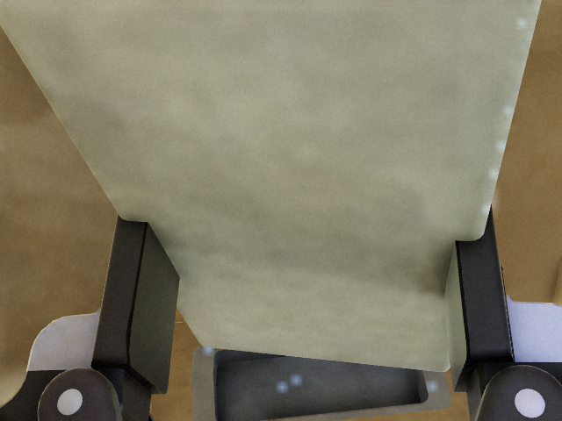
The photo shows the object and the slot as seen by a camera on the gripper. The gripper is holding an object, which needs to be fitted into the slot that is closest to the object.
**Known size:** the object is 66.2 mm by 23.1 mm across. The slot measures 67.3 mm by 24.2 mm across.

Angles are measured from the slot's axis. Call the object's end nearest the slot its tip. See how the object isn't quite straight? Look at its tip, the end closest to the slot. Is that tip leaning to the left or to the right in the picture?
Right
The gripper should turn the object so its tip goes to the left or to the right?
So the tip goes to the left.
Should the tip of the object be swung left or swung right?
It should be swung left.
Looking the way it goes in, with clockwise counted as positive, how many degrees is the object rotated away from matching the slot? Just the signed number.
+15.5
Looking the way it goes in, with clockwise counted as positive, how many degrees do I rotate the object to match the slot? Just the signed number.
-15.5
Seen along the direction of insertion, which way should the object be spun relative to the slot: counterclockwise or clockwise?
It should be spun counterclockwise.
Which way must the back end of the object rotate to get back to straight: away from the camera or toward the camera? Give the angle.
Away from the camera, 2.3°
